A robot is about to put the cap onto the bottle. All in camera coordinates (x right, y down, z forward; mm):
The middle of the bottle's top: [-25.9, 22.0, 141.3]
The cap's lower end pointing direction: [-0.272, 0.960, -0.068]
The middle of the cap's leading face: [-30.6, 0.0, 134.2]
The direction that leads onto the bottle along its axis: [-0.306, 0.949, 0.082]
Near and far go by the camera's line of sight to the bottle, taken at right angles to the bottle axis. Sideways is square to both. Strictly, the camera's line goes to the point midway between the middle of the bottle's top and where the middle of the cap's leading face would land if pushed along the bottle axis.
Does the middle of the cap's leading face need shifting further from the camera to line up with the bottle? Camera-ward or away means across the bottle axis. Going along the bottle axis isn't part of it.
yes
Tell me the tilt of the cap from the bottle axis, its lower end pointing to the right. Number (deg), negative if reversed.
1
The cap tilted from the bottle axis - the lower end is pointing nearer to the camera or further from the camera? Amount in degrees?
nearer, 9 degrees
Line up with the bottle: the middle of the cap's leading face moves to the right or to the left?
right
